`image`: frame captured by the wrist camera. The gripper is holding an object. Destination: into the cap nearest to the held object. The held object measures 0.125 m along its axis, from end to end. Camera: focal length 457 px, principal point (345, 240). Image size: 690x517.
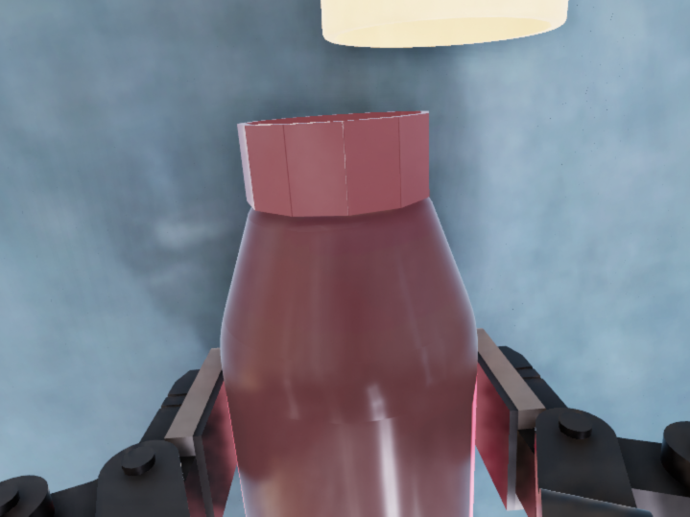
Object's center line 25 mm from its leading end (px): (342, 239)
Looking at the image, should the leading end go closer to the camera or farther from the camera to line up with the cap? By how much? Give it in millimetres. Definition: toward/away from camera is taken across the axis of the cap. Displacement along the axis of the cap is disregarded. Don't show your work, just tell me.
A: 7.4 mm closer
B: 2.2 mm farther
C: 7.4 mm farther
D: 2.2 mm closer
B
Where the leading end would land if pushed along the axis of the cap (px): (330, 38)
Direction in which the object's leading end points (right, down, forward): [-0.06, -0.95, -0.30]
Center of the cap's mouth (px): (438, 35)
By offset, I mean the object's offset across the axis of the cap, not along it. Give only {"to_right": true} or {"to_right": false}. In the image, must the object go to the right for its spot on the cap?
{"to_right": true}
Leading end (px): (334, 117)
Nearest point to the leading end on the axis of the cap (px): (436, 113)
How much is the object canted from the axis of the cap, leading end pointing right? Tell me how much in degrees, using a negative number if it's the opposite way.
-1
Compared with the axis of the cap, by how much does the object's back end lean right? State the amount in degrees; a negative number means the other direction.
1
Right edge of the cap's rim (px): (546, 29)
